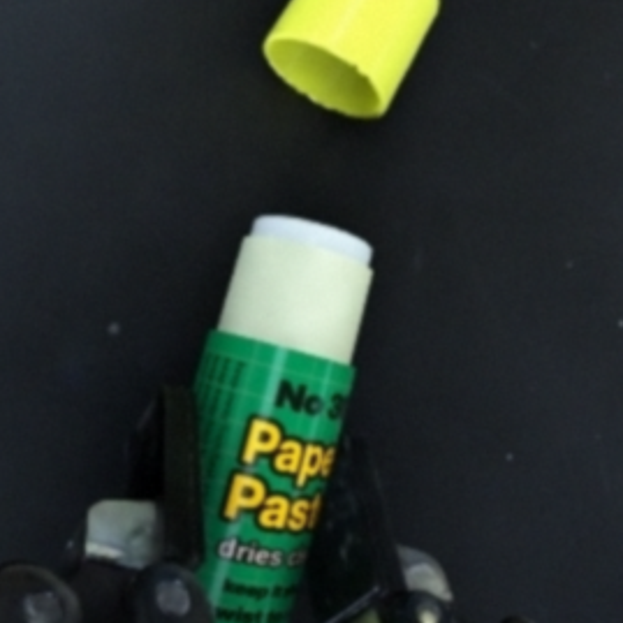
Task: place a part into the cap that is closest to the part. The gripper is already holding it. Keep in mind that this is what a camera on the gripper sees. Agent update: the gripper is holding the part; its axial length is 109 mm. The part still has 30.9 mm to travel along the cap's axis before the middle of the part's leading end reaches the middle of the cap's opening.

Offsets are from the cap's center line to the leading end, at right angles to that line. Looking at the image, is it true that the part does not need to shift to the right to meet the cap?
Yes
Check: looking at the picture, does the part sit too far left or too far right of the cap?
Too far right
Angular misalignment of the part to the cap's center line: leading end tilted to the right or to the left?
Left
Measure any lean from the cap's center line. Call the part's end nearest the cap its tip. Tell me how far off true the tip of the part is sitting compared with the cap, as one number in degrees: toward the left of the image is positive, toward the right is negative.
14°
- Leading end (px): [313, 234]
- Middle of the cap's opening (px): [323, 78]
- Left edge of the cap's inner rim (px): [268, 47]
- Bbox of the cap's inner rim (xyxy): [268, 38, 379, 115]
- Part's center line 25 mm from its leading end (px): [282, 351]
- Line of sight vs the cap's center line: 68°
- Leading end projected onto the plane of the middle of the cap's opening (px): [380, 111]
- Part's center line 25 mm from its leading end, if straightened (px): [254, 340]
